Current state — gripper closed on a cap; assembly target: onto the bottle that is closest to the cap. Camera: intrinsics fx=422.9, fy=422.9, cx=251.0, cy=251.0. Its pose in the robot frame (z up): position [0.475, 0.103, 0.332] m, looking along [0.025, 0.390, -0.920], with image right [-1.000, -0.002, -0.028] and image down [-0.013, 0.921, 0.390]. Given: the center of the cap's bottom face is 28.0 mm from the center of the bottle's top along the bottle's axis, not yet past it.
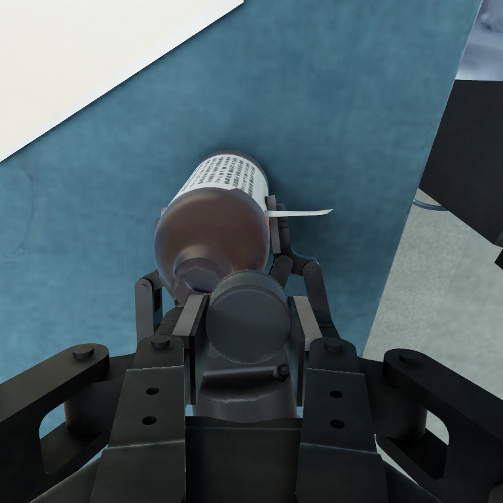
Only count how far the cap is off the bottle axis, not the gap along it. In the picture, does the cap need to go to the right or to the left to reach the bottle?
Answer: It needs to go to the left.
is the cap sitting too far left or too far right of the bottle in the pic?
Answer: too far right
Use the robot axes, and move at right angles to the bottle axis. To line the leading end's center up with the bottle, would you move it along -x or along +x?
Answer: +x
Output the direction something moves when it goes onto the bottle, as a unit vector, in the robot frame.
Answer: [0.00, 0.00, -1.00]
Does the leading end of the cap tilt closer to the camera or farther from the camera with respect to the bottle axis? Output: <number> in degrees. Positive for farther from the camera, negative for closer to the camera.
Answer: 9
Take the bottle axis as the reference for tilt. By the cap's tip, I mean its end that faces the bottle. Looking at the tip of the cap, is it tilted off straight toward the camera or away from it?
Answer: Away
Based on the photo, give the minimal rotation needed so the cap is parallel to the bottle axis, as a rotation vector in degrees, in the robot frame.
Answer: [-9, 1, 0]
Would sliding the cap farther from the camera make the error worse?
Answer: No
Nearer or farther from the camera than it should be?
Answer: nearer
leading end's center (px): (248, 306)
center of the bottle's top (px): (198, 290)
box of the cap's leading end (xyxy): [210, 269, 287, 342]
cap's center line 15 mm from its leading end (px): (247, 322)
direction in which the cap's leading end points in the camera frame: [0.01, -0.24, 0.97]
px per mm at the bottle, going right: 2.2
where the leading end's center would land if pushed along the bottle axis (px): (251, 274)
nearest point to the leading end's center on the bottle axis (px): (188, 323)
